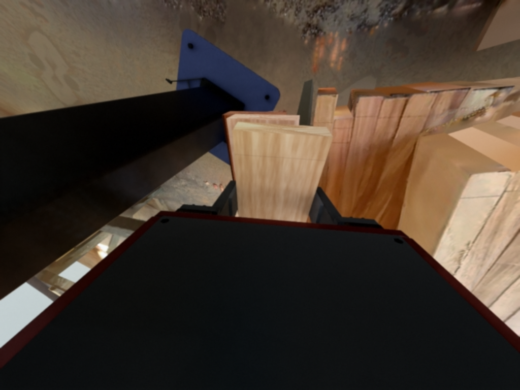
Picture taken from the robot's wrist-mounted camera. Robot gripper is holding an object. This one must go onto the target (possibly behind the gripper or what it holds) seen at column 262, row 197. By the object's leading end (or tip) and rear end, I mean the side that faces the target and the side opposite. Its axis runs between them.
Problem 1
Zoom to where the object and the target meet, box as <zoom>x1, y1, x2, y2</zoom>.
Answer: <zoom>180, 60, 430, 310</zoom>
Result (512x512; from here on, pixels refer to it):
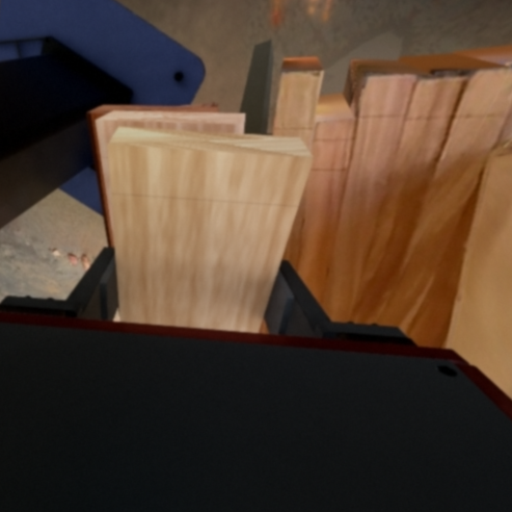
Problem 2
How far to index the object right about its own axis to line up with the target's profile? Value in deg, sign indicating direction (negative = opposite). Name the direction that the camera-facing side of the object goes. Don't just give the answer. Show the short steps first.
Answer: Across its leading end, its midline runs from [127, 299] to [251, 310]
Matched to the target, that would run from [127, 303] to [252, 306]
So it's rolled about 5° right
Final answer: -5
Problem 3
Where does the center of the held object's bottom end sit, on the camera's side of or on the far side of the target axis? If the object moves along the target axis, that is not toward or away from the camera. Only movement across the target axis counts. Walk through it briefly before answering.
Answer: Leading end at [188, 304], target at [169, 282]
Gap along the axis ≈ 22.0 mm
Pushed straight on, it lands at [197, 283]
Its miss has a component of 10.8 px towards the camera
Scale that way ≈ 1.17 px/mm
Offset = 10.8 / 1.17 = 9.2 mm
Final answer: camera's side
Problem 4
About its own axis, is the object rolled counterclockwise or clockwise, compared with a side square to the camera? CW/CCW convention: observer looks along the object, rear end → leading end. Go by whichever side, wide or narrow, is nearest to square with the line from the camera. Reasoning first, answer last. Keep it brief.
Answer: Across its leading end, its midline runs from [127, 299] to [251, 310]
Square to the camera, that would run from [127, 302] to [252, 307]
So it's rolled about 3° clockwise
Final answer: clockwise
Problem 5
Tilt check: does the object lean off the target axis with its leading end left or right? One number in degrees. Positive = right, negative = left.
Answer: -13
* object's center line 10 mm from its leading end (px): [188, 317]
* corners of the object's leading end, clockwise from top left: [118, 126], [300, 137], [226, 400], [131, 391]
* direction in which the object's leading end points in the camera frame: [0.08, -0.64, 0.77]
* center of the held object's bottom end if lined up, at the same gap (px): [159, 303]
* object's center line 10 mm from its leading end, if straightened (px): [184, 316]
